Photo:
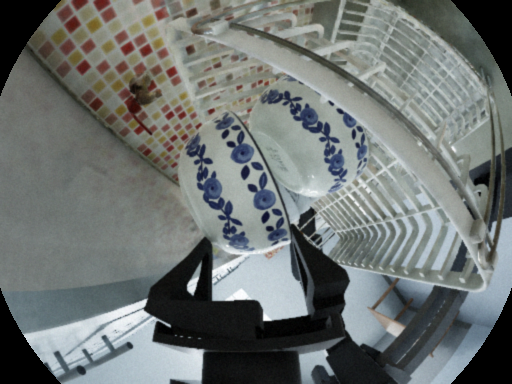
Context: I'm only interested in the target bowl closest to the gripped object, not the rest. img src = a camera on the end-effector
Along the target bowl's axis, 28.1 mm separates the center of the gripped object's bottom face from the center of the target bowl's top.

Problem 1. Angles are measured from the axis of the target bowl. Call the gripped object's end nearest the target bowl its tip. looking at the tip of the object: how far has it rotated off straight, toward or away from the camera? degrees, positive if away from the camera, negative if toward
-2°

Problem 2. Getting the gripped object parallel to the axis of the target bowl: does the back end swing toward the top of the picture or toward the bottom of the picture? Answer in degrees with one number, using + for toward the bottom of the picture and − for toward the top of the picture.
14

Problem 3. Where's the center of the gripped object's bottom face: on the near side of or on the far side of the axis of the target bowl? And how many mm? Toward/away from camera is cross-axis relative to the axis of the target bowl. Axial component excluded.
Unclear from this view: somewhere between 12.0 mm to the near side and 3.0 mm to the far side. A closer look or another angle would help.

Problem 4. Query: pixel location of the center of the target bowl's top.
x=274, y=162

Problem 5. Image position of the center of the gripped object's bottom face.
x=255, y=178

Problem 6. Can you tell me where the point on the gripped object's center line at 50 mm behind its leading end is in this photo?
x=213, y=198

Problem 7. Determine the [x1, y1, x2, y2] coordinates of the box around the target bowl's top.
[249, 128, 304, 194]

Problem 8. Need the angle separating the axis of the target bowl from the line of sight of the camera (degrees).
72 degrees

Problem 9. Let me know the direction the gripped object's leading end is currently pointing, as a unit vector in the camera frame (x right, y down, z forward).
[0.90, -0.43, 0.12]

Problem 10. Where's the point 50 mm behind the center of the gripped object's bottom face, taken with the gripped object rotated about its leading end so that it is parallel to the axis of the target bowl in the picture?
x=219, y=207

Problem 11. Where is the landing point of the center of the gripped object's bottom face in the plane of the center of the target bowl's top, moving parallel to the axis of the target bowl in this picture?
x=275, y=162
